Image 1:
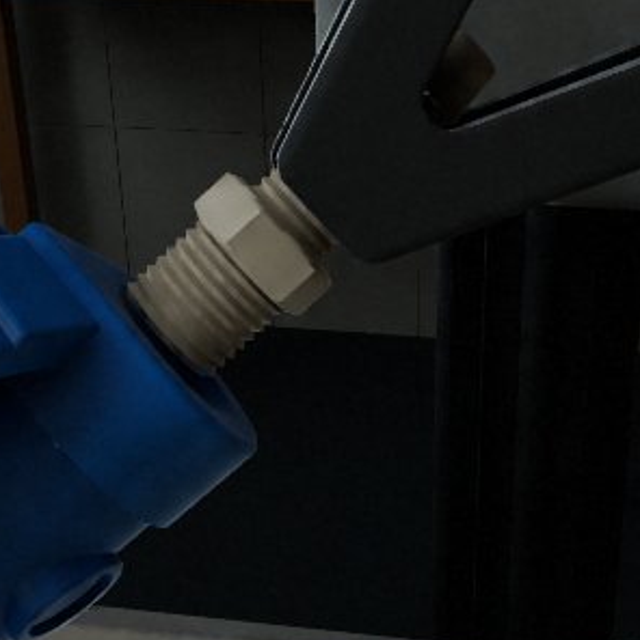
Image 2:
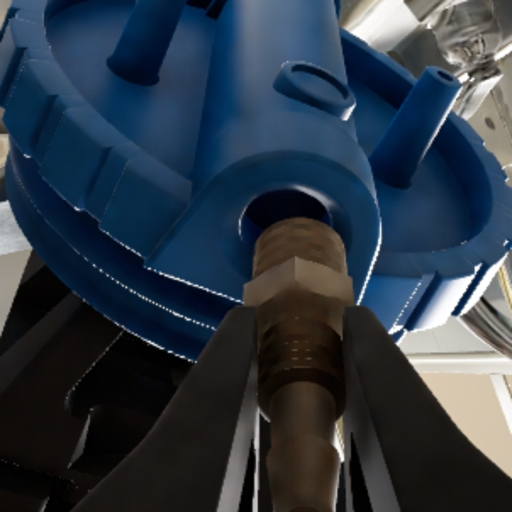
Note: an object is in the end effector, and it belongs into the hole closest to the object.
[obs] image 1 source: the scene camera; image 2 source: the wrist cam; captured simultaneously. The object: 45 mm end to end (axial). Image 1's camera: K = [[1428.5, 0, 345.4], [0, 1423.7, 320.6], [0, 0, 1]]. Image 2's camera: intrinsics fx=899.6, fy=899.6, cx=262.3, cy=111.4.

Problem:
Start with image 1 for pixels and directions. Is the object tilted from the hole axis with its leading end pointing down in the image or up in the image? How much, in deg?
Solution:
Down, 2°
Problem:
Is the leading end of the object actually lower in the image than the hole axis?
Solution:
No
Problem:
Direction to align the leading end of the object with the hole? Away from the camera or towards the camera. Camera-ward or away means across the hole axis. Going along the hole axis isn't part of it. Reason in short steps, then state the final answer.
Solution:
Image 1: leading end at (166, 333), hole at (175, 350)
Image 2: leading end at (299, 252), hole at (285, 236)
Let g be the gap along the axis, d the offset away from image 1's camera, and s the offset downward in image 1
s ≈ -2.0 mm
In image 1 it looks 0.5 mm out along the axis: 0.99 g + 0.15 d = 0.5
In image 2 it looks 1.9 mm across the axis (right is positive): -0.99 d + 0.13 s = 1.9
Solving: g = 0.8 mm, d = -2.2 mm
Answer: Away
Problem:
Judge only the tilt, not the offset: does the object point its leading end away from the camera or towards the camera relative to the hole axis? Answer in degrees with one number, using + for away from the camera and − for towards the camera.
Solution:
-1
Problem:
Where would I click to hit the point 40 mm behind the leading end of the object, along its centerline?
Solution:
(445, 79)
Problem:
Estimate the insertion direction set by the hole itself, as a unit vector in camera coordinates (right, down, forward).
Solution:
[-0.76, 0.65, 0.05]
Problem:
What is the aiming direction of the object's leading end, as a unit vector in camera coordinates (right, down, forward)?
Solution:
[-0.74, 0.67, 0.04]
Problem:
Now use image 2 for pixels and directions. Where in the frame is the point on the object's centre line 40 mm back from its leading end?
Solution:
(303, 482)
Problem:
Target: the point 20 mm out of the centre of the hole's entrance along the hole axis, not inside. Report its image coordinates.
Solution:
(287, 327)
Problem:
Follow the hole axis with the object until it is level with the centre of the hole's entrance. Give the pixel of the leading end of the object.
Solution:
(299, 248)
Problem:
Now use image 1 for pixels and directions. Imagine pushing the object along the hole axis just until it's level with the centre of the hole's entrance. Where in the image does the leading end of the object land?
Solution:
(160, 338)
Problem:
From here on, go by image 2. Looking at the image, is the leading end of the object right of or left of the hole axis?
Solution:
Right
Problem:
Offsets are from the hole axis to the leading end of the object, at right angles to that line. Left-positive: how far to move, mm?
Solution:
1.9 mm
